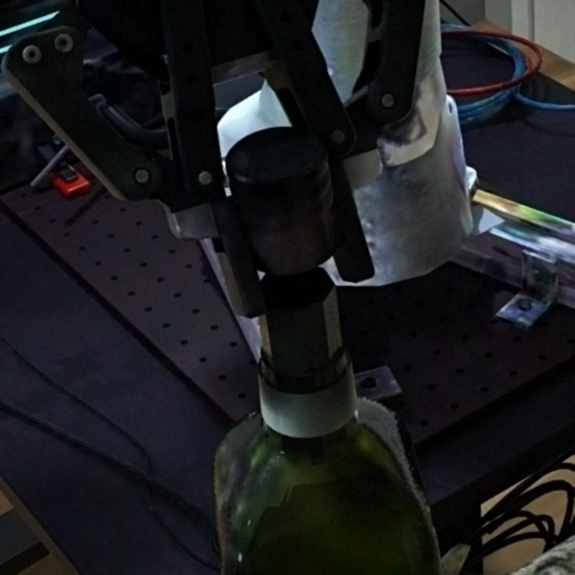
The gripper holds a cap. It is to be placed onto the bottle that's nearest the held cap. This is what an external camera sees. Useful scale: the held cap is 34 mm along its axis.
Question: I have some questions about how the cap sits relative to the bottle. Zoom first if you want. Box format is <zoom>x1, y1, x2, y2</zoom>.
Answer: <zoom>180, 150, 400, 370</zoom>
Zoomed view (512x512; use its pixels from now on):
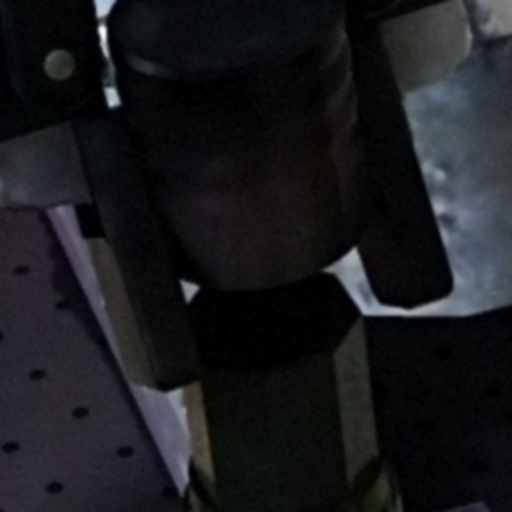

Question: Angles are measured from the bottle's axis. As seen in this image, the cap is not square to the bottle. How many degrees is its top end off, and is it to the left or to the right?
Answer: 2 degrees, to the left

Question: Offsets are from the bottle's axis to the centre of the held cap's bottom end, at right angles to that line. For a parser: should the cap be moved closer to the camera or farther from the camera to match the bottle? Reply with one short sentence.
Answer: It should be moved closer to the camera.

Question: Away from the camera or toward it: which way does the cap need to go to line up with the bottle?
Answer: toward

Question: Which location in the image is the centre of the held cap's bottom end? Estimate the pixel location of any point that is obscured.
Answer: [258, 219]

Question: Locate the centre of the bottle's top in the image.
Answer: [266, 318]

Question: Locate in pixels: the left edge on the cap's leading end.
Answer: [143, 237]

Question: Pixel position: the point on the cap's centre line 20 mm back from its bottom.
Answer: [237, 97]

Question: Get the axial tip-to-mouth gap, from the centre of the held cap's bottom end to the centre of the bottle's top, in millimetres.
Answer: 14

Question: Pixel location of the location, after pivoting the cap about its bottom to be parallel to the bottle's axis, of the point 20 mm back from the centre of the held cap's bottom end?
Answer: [242, 96]

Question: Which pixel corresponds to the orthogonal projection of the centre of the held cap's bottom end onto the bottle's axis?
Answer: [256, 235]

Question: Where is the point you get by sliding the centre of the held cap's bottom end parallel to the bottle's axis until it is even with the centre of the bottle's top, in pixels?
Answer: [268, 302]
